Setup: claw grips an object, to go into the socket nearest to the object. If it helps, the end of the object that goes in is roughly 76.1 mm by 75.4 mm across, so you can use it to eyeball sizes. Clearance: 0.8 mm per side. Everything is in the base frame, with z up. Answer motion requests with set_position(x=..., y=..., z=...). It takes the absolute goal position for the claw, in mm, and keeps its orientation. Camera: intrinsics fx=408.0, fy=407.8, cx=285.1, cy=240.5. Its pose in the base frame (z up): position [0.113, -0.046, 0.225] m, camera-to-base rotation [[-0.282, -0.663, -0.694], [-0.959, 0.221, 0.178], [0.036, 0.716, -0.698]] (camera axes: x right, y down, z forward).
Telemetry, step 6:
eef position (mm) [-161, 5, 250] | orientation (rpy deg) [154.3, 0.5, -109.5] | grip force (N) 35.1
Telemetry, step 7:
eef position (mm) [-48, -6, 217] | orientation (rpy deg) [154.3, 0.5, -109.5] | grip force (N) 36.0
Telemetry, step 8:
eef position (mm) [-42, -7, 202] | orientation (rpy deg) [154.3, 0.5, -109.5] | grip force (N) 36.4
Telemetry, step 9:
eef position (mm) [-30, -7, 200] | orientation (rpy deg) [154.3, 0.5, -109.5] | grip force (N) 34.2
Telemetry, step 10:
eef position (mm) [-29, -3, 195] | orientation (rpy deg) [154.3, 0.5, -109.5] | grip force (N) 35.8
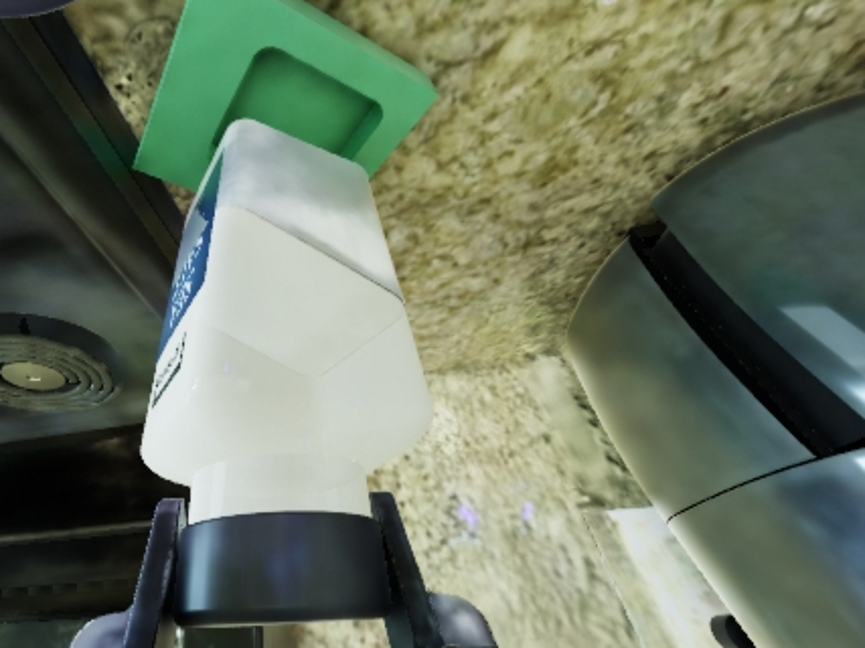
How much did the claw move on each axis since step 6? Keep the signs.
[132, -8, -55]

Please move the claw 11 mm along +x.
set_position(x=-18, y=-3, z=195)
